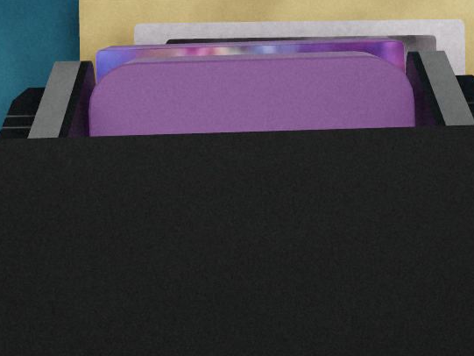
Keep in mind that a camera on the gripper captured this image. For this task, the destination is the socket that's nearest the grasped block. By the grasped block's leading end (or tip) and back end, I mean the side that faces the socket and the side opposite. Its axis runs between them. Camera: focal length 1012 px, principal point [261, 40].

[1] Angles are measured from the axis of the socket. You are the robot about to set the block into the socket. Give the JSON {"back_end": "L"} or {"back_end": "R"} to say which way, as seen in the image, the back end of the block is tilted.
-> {"back_end": "L"}

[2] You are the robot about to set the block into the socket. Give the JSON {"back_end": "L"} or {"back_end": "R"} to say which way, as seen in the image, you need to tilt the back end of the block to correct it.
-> {"back_end": "R"}

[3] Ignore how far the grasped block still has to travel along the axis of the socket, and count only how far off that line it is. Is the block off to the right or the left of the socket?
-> It's off to the left.

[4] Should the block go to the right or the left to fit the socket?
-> It should go to the right.

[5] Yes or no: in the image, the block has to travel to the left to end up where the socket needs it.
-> No
